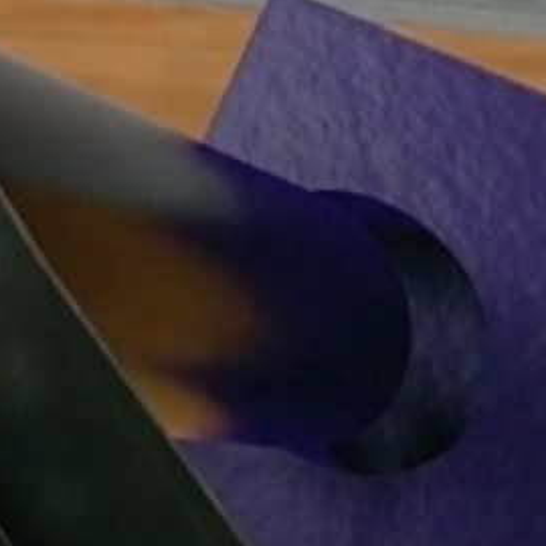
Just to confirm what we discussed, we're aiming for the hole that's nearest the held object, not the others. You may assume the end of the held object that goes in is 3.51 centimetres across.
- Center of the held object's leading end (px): (276, 311)
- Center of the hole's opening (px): (340, 326)
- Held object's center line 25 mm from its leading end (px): (213, 293)
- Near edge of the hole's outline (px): (484, 395)
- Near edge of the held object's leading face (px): (408, 375)
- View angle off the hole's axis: 18°
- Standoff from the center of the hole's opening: 16.4 mm
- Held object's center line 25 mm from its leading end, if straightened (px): (210, 279)
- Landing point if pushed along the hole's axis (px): (315, 329)
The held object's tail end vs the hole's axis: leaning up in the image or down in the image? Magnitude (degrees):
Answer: 3° down
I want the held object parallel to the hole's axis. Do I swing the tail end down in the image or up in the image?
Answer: Up
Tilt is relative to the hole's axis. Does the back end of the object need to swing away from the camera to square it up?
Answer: Yes
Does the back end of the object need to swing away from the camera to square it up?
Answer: Yes
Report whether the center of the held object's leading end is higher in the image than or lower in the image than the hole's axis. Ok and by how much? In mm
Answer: 2.0 mm lower
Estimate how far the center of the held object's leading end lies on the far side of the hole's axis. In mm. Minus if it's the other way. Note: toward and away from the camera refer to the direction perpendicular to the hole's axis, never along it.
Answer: 3.0
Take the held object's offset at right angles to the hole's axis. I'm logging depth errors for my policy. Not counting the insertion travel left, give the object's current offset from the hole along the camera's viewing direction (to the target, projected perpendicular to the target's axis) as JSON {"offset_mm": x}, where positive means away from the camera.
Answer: {"offset_mm": 3.0}
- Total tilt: 4°
